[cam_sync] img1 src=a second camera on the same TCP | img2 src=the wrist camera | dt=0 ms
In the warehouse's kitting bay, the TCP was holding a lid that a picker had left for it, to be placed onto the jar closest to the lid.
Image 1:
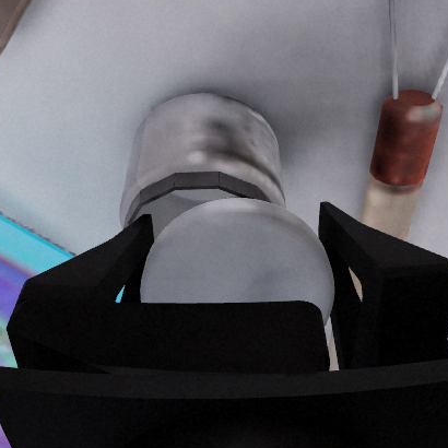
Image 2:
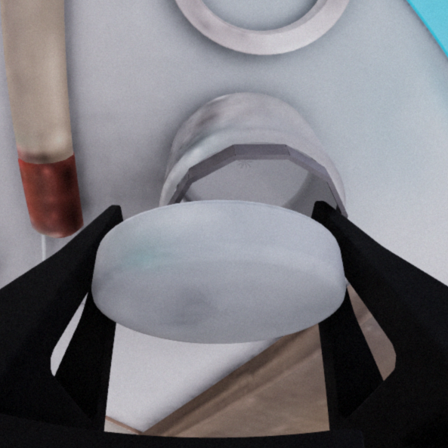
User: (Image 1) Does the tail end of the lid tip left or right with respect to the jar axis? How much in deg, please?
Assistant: left, 0.6 degrees
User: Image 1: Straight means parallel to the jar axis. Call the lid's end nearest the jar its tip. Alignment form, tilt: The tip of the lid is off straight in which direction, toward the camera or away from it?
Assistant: The tip is off straight by 21.7° away from the camera.
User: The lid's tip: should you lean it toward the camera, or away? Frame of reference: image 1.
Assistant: toward
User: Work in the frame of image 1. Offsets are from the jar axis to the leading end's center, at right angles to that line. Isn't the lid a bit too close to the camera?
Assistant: No
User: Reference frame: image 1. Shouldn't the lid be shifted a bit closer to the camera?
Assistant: Yes
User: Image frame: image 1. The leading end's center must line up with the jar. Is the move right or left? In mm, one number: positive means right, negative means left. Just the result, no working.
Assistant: -11.6
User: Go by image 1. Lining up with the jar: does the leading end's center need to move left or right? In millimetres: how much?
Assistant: left, 11.6 mm
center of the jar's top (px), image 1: [202, 243]
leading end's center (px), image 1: [237, 284]
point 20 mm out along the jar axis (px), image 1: [201, 288]
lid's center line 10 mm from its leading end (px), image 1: [237, 299]
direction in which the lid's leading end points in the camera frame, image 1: [0.01, -0.16, 0.99]
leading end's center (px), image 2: [218, 272]
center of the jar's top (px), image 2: [257, 238]
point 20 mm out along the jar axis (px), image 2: [265, 286]
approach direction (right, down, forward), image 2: [0.01, -0.49, 0.87]
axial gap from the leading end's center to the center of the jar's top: 16.8 mm
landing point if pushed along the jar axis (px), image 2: [217, 232]
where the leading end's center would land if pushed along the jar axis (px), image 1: [236, 246]
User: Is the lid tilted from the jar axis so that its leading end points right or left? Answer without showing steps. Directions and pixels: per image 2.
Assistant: right
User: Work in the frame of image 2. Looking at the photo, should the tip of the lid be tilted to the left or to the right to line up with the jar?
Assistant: To the left.
